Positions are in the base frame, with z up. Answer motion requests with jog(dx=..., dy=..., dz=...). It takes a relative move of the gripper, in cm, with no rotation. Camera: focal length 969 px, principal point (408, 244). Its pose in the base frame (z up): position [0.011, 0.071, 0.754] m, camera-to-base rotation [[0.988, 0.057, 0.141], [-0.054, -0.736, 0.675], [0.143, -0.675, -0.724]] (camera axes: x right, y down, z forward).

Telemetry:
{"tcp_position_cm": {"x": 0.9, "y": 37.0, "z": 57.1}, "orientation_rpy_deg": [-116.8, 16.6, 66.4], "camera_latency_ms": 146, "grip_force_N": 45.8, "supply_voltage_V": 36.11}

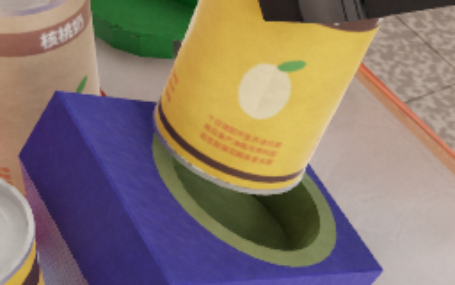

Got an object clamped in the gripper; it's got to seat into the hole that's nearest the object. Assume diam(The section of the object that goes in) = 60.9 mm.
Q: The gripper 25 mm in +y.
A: jog(dx=0.0, dy=2.5, dz=0.0)
